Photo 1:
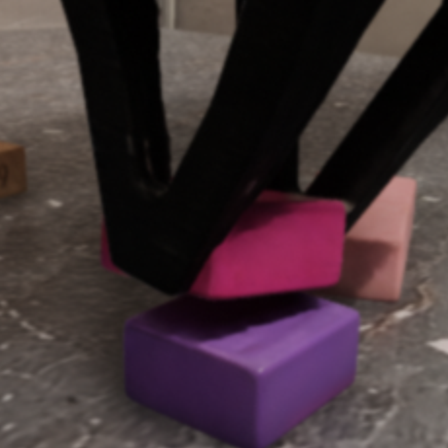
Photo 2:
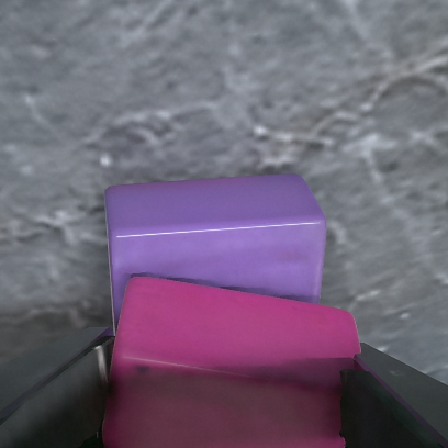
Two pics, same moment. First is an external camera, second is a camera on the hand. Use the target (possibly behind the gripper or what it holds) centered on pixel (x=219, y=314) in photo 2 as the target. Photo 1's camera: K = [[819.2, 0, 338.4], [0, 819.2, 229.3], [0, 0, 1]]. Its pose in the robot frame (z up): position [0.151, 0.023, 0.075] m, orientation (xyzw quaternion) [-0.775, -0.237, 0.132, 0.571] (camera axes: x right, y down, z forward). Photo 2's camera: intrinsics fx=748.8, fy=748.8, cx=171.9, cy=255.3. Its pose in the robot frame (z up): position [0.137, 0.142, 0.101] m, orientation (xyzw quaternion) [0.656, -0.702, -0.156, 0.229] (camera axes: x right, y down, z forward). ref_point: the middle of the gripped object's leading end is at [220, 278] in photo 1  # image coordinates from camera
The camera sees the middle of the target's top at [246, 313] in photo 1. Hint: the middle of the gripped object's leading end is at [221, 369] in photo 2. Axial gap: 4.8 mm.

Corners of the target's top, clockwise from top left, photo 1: [119, 318], [235, 268], [363, 309], [260, 372]
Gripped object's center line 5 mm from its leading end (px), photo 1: [222, 250]
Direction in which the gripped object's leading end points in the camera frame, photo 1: [-0.09, 0.99, 0.11]
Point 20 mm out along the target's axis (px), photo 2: [247, 411]
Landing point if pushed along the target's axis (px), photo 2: [215, 348]
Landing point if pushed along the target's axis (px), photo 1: [220, 303]

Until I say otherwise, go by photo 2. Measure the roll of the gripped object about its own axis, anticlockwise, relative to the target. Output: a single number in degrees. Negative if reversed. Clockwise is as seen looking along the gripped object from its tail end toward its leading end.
-9

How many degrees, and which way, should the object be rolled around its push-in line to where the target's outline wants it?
9° counterclockwise.

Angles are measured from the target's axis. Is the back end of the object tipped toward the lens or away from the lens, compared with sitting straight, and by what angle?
Away from the lens, 3°

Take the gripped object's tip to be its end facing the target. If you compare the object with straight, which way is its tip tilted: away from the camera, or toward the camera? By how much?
Toward the camera, 3 degrees

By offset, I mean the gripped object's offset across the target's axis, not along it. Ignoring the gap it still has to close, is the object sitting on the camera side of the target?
No

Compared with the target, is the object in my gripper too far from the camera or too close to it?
It's too far from the camera.

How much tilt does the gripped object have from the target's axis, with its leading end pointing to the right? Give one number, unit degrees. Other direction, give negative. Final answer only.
+12

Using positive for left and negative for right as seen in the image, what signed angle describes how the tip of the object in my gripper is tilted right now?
-12°

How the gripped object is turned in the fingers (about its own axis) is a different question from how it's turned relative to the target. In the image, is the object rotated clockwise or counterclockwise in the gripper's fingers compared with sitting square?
clockwise

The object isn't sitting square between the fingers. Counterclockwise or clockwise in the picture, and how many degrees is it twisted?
Clockwise, 11°

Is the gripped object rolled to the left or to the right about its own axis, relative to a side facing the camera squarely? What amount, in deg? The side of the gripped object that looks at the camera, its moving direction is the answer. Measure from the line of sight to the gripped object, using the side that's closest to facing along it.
9 degrees right

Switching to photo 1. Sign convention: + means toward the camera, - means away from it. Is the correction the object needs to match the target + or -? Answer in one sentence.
The correction is +.
